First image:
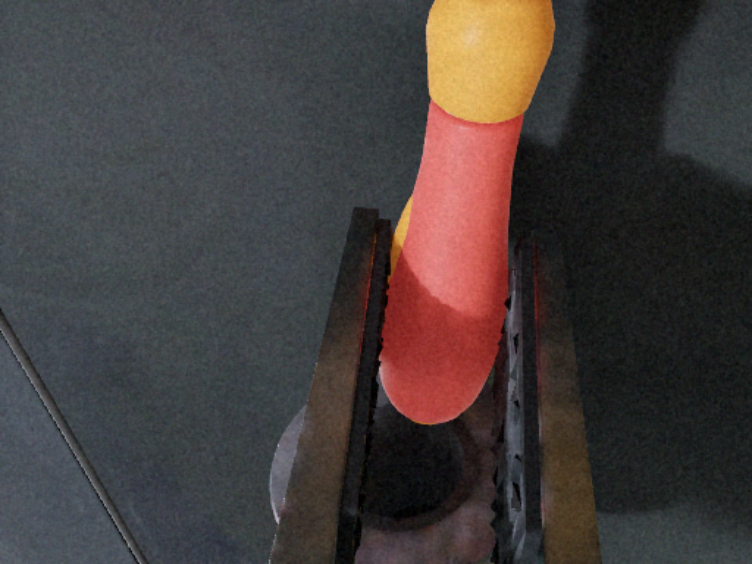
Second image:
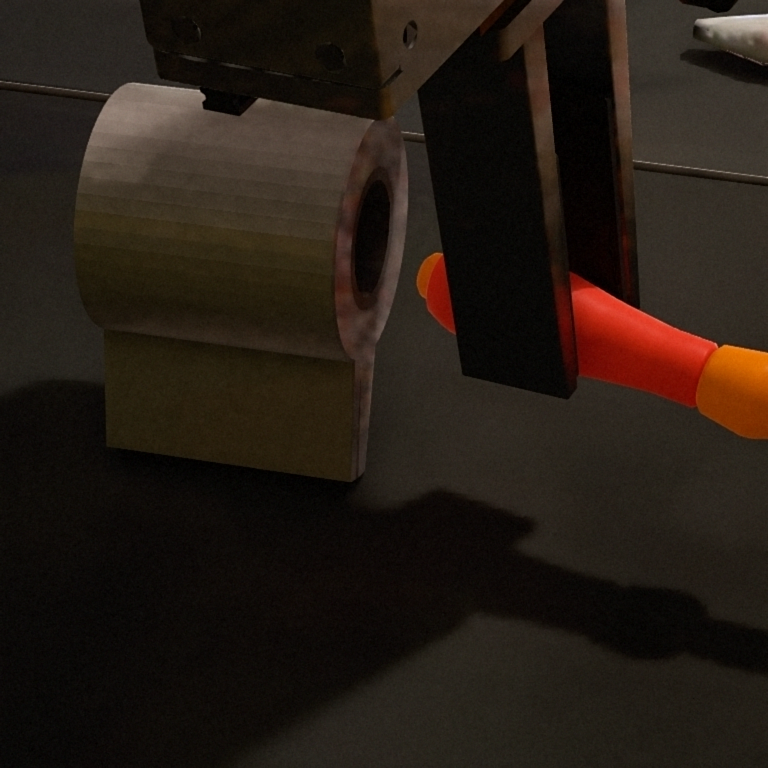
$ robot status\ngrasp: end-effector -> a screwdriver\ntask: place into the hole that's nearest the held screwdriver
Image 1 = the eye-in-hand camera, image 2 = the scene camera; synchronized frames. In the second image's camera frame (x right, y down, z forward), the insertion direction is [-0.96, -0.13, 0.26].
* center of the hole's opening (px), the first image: (400, 462)
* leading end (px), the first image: (424, 413)
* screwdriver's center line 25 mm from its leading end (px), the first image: (442, 309)
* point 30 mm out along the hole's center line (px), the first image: (378, 358)
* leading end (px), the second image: (421, 271)
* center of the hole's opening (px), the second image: (372, 237)
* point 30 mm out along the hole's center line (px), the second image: (516, 255)
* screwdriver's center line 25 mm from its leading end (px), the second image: (532, 312)
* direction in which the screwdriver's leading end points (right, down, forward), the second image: [-0.87, -0.34, 0.35]
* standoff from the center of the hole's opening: 11.7 mm
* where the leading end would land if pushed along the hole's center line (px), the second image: (365, 264)
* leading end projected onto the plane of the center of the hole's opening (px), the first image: (430, 450)

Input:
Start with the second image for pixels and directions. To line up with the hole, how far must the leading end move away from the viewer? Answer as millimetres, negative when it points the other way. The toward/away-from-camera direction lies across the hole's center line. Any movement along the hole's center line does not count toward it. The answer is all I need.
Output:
+2.9

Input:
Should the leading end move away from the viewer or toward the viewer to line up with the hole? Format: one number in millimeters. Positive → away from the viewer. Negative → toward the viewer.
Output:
+2.9

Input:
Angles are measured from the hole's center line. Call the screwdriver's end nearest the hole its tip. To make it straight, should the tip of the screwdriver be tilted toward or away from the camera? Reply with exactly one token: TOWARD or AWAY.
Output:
TOWARD

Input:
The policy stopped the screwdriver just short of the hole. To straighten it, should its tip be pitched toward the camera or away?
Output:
Its tip should be pitched toward the camera.

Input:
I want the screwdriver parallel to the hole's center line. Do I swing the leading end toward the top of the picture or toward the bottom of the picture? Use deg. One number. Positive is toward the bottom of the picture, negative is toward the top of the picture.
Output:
+12

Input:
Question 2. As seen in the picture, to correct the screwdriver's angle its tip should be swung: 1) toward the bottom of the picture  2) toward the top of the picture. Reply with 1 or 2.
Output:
1

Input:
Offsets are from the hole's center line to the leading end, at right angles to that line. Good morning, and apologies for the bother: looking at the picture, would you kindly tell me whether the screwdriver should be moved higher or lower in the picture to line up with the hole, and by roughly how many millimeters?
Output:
Higher, by 5.5 mm

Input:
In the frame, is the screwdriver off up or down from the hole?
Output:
down

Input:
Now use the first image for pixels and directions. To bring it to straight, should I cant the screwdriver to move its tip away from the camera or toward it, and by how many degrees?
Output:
Tip away from the camera, 3°

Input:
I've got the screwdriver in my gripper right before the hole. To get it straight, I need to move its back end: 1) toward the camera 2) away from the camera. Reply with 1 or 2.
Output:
1
